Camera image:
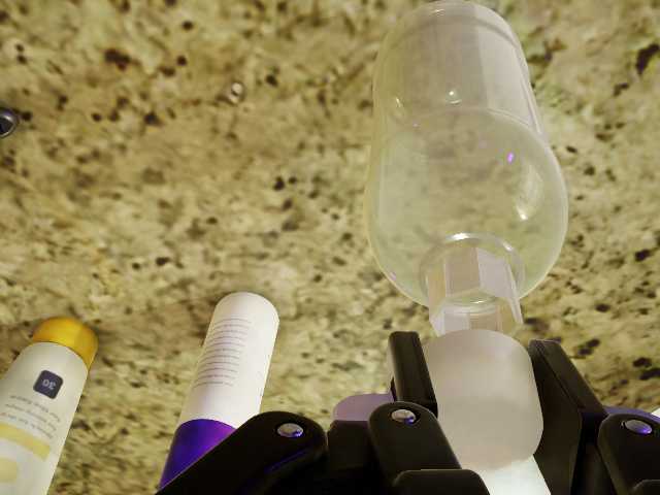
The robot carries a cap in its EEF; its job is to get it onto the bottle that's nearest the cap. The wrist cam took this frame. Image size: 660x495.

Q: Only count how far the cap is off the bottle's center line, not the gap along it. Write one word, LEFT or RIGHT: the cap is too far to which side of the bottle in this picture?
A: LEFT
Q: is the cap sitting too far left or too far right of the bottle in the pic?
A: too far left
